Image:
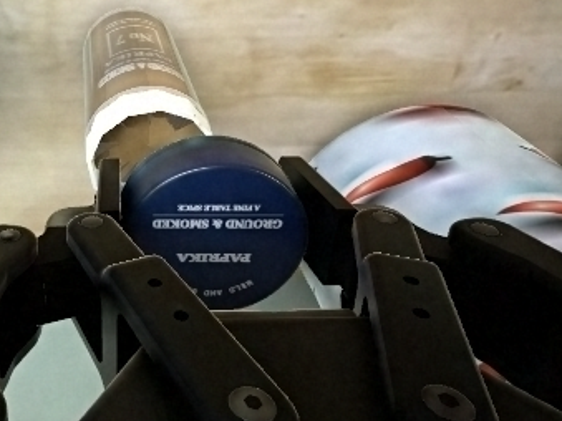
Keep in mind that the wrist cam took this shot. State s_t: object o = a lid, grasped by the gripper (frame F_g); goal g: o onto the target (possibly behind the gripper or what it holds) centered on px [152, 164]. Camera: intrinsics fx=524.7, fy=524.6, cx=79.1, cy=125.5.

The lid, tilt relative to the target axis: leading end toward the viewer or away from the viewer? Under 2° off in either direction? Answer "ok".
away

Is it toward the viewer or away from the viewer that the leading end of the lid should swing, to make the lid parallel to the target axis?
toward

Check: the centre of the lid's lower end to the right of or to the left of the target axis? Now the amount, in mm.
12 mm right

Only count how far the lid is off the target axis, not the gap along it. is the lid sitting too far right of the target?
yes

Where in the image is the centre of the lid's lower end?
[203, 212]

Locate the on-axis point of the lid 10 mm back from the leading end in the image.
[210, 232]

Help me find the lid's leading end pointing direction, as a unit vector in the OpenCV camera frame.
[0.03, -0.42, 0.91]

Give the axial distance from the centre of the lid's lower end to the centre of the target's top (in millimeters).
29

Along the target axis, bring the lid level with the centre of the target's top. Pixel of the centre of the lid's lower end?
[185, 157]
